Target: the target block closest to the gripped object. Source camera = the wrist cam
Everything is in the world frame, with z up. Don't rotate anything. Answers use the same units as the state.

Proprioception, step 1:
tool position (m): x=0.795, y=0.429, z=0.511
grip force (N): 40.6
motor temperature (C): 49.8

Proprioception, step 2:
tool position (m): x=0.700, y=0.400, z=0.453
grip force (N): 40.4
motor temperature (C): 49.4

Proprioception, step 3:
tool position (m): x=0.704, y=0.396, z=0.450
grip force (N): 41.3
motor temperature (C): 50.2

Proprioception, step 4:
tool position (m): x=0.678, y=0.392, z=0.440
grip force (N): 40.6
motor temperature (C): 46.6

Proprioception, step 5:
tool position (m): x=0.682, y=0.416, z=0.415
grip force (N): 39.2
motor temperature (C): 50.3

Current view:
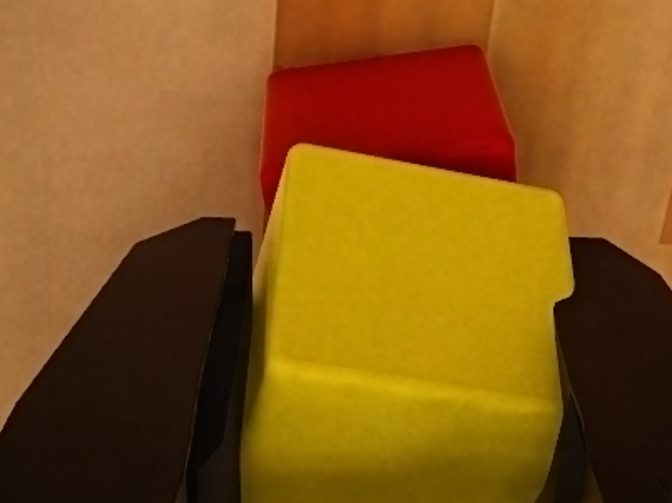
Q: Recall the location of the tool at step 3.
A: x=0.704, y=0.396, z=0.450
